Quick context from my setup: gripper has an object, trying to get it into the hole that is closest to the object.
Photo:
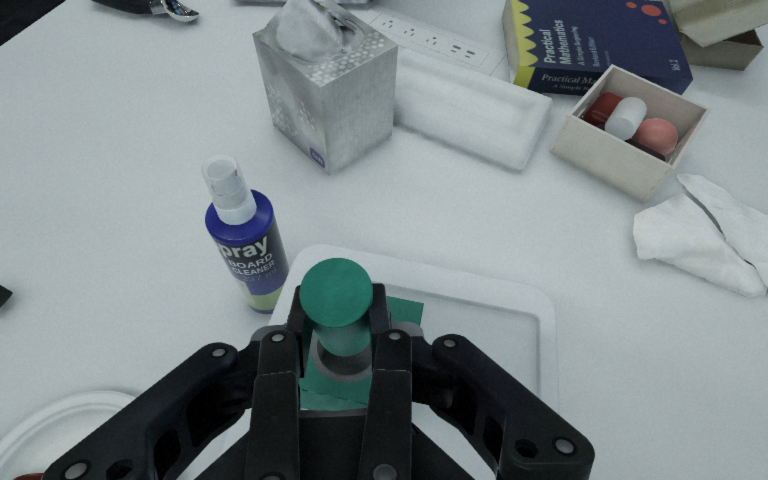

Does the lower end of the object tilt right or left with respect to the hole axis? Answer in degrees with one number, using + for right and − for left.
2.3

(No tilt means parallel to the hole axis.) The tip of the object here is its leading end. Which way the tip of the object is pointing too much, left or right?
It points too much to the right.

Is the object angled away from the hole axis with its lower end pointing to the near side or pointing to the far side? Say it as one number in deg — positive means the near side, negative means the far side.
-7.0

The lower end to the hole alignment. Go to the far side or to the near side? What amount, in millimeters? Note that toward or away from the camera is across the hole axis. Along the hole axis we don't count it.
near side, 1 mm

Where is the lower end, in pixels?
(345, 328)

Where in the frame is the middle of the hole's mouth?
(347, 344)

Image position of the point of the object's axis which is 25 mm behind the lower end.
(342, 315)

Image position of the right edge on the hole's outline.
(378, 340)

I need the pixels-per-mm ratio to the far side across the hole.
1.7

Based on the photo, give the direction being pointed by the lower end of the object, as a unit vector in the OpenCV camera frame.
[-0.02, 0.43, 0.90]

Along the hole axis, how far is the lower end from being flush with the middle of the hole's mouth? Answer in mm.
24 mm

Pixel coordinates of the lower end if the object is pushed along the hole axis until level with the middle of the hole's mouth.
(347, 343)
